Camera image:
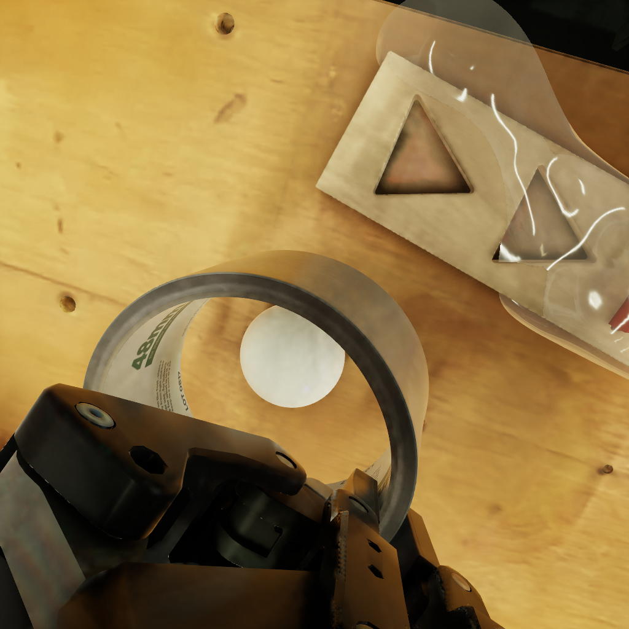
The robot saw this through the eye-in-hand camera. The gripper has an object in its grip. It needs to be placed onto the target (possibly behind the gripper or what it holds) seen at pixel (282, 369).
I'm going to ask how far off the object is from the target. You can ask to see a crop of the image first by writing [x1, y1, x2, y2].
[120, 170, 500, 550]
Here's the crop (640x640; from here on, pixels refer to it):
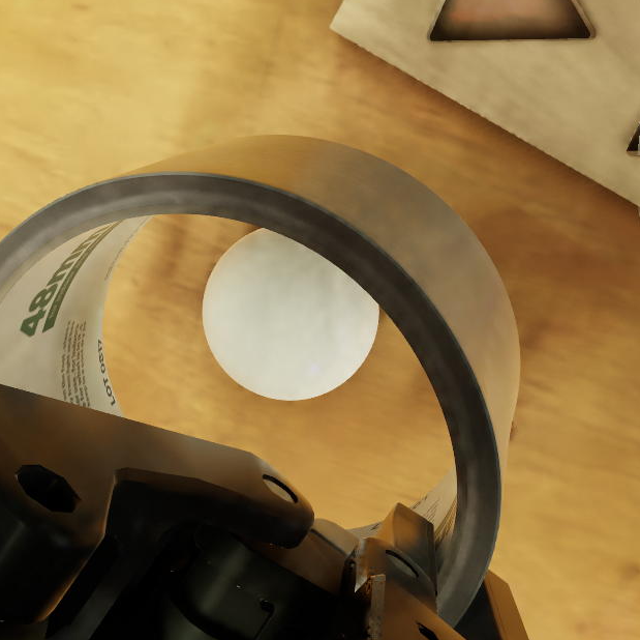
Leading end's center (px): (285, 352)
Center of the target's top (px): (273, 336)
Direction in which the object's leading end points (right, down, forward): [0.25, -0.21, 0.94]
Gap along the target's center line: 7.2 mm
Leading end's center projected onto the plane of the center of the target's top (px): (291, 341)
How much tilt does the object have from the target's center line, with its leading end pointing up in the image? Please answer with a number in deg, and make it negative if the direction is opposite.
1.1
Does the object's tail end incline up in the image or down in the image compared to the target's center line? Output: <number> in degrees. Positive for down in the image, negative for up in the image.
1.1
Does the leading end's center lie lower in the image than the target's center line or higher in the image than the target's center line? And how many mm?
Lower, 1.1 mm
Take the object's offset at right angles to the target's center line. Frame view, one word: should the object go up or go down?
up
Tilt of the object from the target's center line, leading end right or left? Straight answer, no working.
Right
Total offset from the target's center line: 4.0 mm
